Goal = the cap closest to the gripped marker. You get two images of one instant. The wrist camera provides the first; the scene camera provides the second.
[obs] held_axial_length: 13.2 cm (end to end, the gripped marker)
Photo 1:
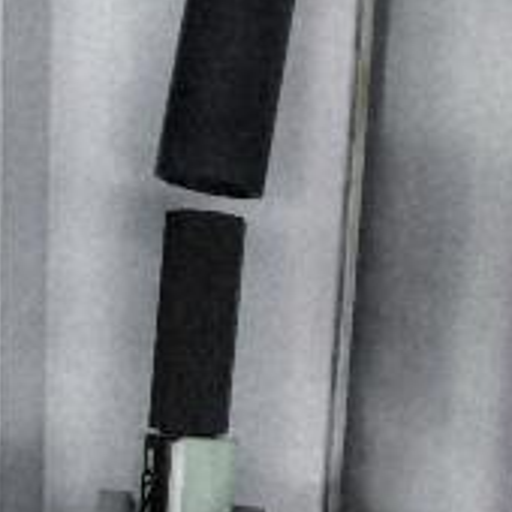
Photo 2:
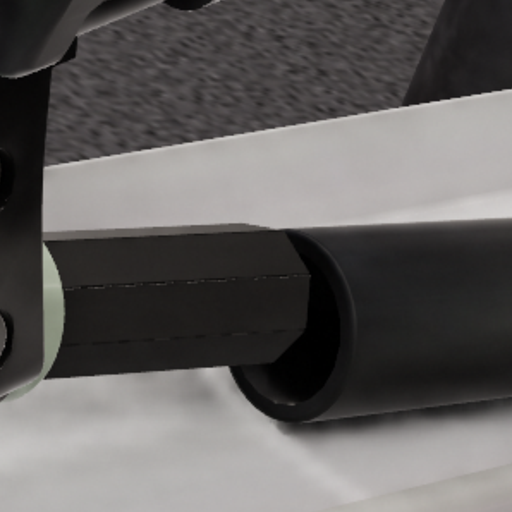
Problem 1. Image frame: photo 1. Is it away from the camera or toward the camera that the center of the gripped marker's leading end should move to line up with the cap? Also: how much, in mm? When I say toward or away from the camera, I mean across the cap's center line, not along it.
Away, 4 mm

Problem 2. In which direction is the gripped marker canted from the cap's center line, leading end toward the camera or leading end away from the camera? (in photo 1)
Away

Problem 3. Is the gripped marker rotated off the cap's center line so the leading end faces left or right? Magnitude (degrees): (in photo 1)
Left, 5 deg

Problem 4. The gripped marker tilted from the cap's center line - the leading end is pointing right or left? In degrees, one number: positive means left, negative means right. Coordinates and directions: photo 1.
5
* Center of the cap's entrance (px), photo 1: (208, 187)
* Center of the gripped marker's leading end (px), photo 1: (206, 216)
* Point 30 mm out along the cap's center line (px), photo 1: (178, 360)
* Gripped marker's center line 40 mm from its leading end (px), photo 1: (186, 454)
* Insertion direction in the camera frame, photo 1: [0.18, -0.98, -0.12]
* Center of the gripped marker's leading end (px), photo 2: (256, 292)
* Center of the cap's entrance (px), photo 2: (284, 326)
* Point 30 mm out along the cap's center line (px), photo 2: (54, 346)
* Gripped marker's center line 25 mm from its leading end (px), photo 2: (82, 303)
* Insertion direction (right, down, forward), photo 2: [0.75, -0.05, 0.66]
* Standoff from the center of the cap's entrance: 5 mm
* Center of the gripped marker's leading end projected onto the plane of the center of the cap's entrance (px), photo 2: (296, 289)
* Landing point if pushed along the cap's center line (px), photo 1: (212, 184)

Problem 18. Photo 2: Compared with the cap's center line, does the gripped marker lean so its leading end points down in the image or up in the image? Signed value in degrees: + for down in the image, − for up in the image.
1

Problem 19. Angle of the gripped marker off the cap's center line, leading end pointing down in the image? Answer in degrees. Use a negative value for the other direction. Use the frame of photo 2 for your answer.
1
